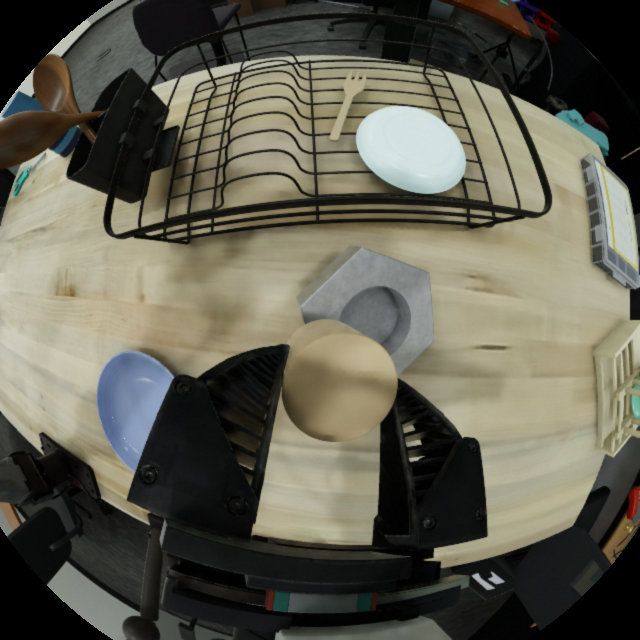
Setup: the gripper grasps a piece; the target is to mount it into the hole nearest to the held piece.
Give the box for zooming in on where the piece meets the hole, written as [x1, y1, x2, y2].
[110, 180, 460, 530]
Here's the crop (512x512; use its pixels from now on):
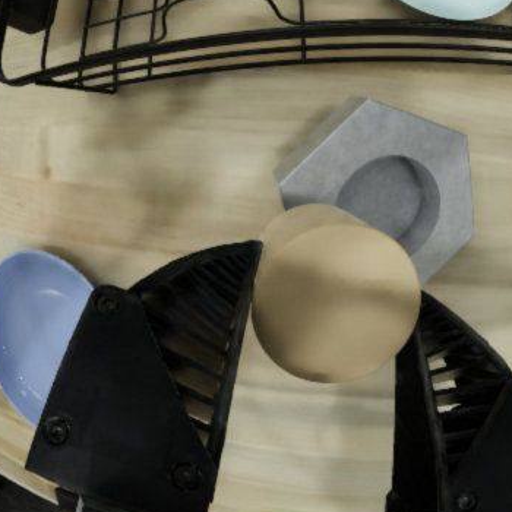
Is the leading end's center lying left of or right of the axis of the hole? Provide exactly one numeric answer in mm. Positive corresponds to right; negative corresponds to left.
-44
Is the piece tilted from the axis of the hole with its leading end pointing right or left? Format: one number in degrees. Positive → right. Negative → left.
3.0
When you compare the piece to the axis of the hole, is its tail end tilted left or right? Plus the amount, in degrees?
left, 3.0 deg
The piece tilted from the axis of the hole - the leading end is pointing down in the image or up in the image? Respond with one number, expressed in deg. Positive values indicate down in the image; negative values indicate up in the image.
11.3
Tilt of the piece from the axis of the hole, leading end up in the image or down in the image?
down
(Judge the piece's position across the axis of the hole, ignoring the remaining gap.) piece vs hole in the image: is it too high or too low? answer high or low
low
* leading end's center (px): (314, 265)
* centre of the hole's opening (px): (389, 212)
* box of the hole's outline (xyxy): [333, 155, 440, 265]
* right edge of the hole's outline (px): (440, 209)
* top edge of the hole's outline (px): (393, 155)
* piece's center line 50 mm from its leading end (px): (336, 303)
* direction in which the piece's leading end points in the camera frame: [-0.13, -0.11, 0.98]
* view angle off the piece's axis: 17.7 deg
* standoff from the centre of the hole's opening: 19 mm
